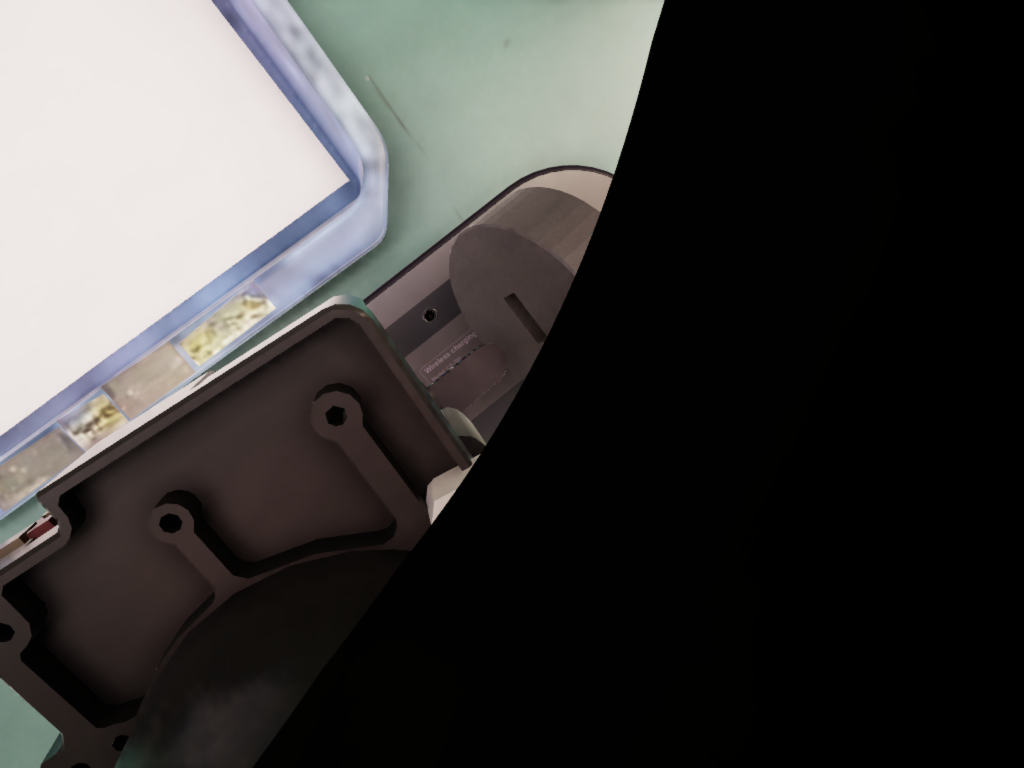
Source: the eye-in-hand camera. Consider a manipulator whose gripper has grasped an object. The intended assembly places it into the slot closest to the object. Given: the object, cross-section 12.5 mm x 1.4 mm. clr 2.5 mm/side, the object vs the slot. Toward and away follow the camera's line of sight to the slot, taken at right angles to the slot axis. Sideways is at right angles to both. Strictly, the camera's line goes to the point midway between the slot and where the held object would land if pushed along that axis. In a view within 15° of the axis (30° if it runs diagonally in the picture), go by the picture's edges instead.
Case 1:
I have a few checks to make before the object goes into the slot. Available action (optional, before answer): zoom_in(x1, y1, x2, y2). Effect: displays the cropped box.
zoom_in(410, 280, 600, 470)
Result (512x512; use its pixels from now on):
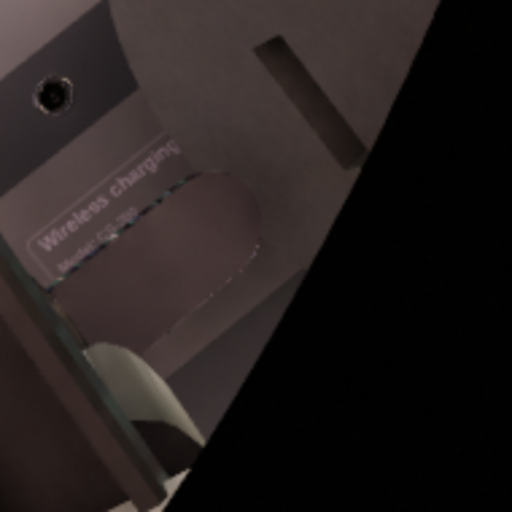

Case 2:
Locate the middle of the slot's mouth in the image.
[313, 104]

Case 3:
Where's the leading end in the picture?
[250, 193]

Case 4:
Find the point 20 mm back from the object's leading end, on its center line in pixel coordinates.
[122, 299]

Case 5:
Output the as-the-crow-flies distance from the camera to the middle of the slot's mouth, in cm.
20.0 cm

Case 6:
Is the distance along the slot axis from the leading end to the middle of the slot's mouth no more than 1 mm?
No

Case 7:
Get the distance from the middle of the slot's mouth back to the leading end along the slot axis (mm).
7.1 mm

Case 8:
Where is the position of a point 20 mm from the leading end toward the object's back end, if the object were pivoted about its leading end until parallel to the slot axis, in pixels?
[135, 304]

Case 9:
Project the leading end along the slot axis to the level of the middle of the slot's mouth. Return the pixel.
[289, 156]

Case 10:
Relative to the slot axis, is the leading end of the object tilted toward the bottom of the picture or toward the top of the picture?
Down

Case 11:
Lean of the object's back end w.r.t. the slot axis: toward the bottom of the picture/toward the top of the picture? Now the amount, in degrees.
Up, 4°

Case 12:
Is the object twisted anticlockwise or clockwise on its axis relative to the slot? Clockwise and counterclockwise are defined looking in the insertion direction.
Clockwise

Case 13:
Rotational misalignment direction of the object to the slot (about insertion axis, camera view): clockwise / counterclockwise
clockwise

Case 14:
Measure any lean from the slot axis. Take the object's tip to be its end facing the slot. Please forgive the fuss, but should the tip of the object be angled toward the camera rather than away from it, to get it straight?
No

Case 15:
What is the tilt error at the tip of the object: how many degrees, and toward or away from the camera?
5° toward the camera

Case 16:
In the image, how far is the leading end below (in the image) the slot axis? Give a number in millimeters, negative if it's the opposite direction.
2.4

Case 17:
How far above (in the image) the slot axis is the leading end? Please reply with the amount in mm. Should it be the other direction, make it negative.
-2.4

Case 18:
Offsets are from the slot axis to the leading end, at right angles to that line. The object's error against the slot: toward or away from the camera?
Away

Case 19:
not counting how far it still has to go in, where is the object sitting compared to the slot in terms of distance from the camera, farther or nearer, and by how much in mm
farther, 11.5 mm
